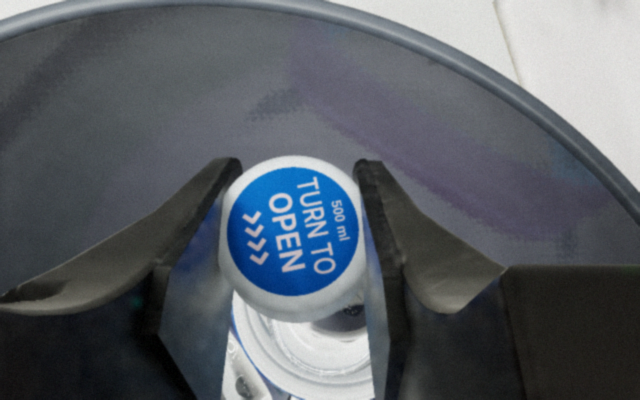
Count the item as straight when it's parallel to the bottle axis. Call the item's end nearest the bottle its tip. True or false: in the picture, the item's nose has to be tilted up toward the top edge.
True
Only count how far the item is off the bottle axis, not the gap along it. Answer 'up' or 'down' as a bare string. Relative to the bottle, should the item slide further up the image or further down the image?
down
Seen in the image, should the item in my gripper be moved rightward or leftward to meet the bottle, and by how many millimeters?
Rightward, 6.1 mm
